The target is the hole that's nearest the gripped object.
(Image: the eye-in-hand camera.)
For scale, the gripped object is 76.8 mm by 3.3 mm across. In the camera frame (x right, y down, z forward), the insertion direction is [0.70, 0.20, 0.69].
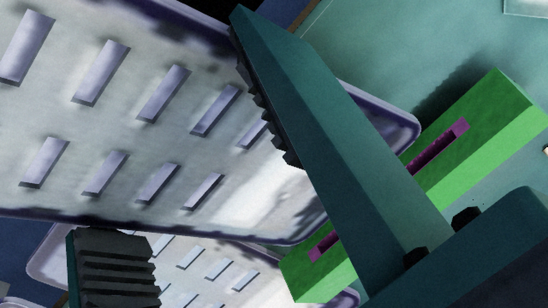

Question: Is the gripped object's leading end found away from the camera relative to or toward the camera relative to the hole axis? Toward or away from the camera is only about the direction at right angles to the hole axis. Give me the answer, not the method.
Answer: away

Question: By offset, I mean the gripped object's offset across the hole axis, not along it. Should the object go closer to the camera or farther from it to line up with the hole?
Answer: Closer

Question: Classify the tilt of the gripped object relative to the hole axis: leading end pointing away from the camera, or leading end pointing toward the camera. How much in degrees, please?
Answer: 0 degrees

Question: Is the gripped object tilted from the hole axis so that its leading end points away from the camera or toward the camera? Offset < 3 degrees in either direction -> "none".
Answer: none

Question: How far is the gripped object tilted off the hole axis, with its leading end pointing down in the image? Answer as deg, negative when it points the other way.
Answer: 0
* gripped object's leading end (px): (357, 189)
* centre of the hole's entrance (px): (380, 196)
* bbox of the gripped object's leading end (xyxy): [302, 130, 421, 241]
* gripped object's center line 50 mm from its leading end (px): (269, 167)
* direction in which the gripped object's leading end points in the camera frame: [0.70, 0.20, 0.69]
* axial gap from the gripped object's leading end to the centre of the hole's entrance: 12.9 mm
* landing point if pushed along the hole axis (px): (375, 194)
